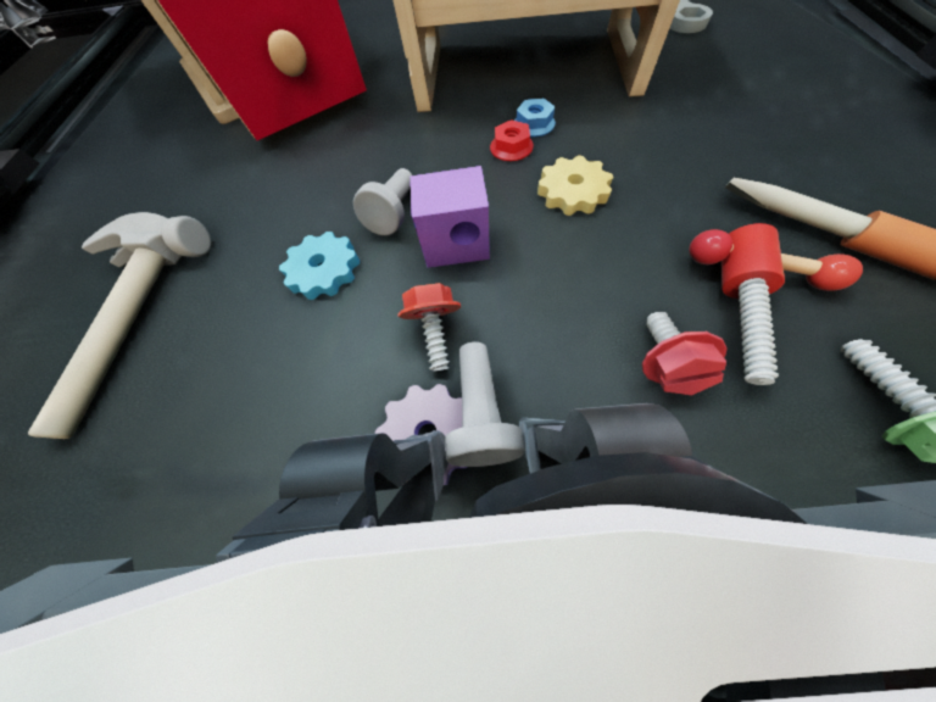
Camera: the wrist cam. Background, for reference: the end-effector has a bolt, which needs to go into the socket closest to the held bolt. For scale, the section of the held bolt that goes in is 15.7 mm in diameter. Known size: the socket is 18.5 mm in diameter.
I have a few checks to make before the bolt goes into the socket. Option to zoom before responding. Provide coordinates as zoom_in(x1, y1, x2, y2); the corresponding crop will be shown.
zoom_in(300, 160, 640, 500)
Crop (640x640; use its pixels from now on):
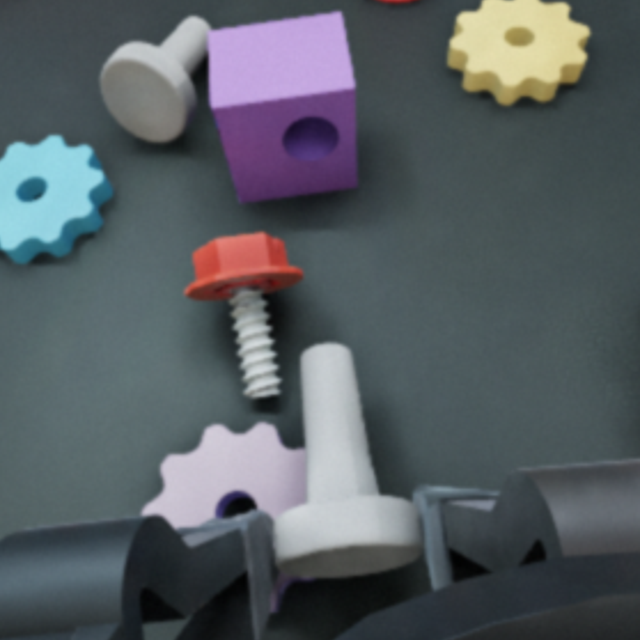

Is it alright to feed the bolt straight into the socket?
Not yet. Swing the bolt's rear end 7° farther from the camera, pivoting on its leading end. Move the bolt 3.7 mm right and 4.1 mm closer to the camera. Then slide it straight in.

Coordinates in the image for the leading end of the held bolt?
(326, 356)

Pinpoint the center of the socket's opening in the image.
(310, 139)

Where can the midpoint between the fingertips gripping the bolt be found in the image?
(346, 531)

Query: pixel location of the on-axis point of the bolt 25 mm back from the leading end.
(335, 440)

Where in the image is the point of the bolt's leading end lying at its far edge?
(327, 369)

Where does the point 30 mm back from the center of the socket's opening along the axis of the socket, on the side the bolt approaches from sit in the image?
(320, 212)

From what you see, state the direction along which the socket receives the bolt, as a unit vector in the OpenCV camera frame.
[-0.10, -0.90, 0.42]

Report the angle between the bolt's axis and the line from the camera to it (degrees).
58

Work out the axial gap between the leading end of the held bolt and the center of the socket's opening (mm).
76.1

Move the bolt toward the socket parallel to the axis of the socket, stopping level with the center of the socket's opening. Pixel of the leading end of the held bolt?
(300, 150)

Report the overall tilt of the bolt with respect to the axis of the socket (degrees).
7
